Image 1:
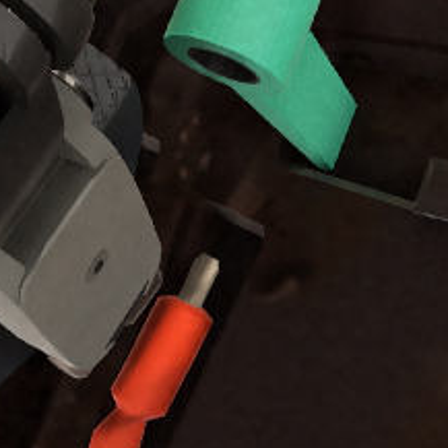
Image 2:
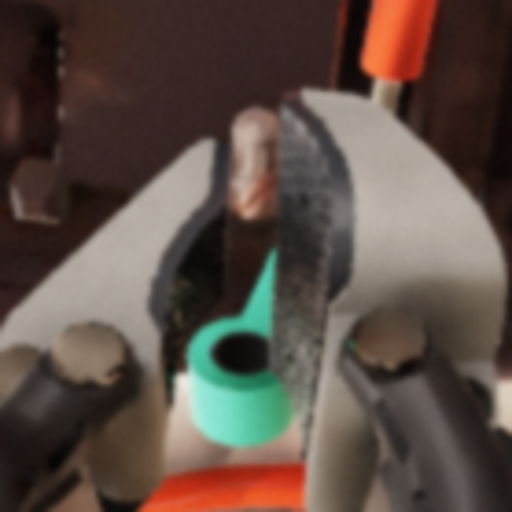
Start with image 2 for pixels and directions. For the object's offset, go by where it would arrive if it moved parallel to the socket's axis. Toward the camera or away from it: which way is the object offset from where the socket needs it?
Away
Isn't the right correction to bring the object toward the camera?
Yes
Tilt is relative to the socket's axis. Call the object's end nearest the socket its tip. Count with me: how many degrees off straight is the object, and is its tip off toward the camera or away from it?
20 degrees, away from the camera.
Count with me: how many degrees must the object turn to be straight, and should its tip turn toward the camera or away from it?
20 degrees, toward the camera.
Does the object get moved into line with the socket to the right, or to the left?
left
